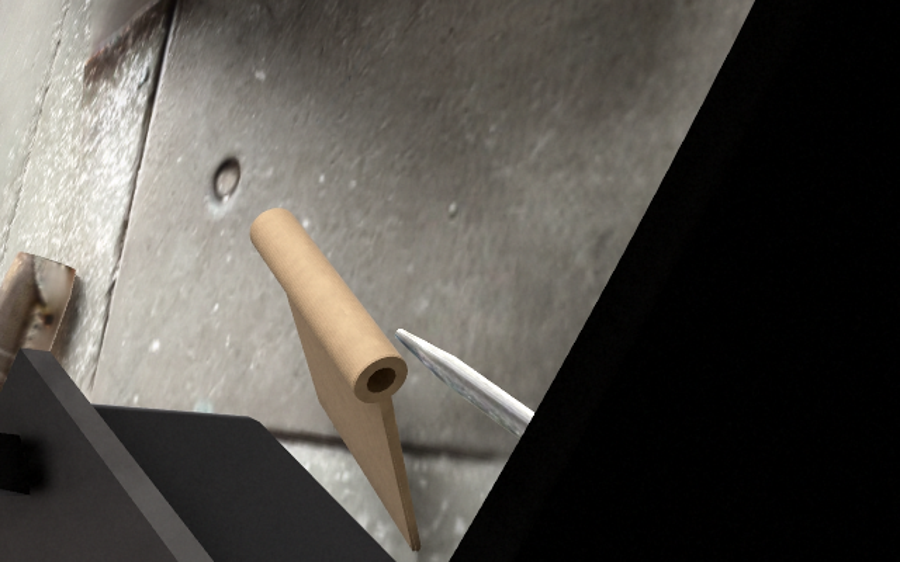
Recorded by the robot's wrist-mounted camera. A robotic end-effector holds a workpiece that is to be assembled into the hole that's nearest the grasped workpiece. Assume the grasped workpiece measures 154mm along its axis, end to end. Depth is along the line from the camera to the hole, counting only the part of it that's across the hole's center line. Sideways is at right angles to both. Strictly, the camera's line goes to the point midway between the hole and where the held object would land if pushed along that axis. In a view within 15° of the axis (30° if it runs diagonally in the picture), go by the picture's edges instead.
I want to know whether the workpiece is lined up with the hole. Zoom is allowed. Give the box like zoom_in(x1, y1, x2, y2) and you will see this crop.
zoom_in(310, 230, 530, 450)
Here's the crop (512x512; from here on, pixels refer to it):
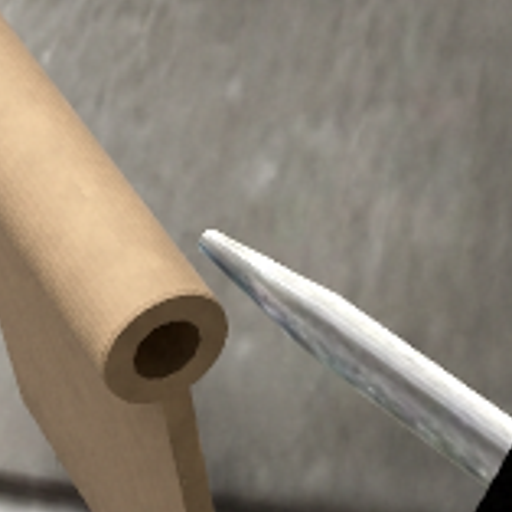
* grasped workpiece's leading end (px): [207, 240]
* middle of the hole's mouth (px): [167, 349]
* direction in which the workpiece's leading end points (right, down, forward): [-0.69, -0.44, 0.58]
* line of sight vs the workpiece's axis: 53.7 degrees
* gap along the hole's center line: 1.5 mm
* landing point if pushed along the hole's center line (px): [198, 229]
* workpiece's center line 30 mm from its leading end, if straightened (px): [399, 488]
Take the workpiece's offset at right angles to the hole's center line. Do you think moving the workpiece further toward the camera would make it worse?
Yes
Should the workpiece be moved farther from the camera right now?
Yes
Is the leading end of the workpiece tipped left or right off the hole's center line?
left
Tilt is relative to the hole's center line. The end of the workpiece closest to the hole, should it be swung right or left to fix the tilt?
It should be swung right.
